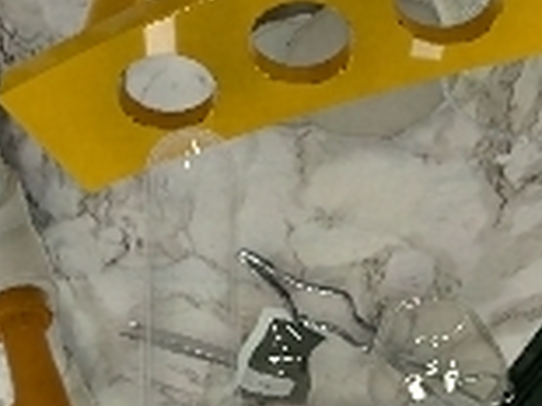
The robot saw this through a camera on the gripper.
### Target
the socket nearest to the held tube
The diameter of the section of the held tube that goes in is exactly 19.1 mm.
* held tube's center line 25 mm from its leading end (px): (191, 243)
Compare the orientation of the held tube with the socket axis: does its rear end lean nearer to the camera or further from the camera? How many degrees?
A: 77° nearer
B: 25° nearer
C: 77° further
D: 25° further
D
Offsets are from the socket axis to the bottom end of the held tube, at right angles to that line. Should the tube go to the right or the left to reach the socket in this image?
The left
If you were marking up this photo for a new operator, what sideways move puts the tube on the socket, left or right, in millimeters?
Left, 6.3 mm
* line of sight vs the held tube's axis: 67°
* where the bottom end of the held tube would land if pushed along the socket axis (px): (195, 96)
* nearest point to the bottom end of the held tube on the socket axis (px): (163, 129)
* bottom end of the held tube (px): (193, 132)
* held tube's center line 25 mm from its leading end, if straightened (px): (187, 218)
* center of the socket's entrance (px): (167, 94)
